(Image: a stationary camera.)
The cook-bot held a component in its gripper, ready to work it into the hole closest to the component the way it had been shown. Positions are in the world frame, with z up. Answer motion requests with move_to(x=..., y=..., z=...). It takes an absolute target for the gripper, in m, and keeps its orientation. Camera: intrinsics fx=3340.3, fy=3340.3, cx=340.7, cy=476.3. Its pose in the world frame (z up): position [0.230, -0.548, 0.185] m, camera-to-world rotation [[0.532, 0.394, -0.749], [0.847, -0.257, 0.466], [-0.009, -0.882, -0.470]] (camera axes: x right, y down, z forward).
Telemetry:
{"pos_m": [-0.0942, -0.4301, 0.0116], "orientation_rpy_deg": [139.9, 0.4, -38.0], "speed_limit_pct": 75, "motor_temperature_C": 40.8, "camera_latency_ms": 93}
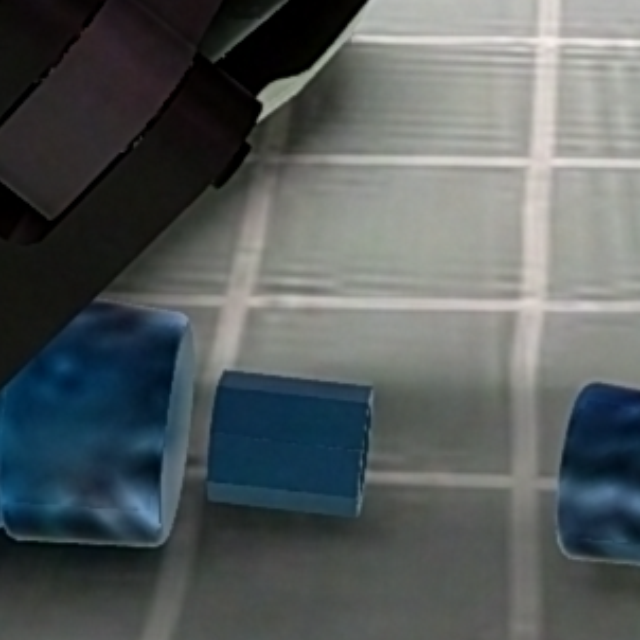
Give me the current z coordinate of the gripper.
0.0116 m
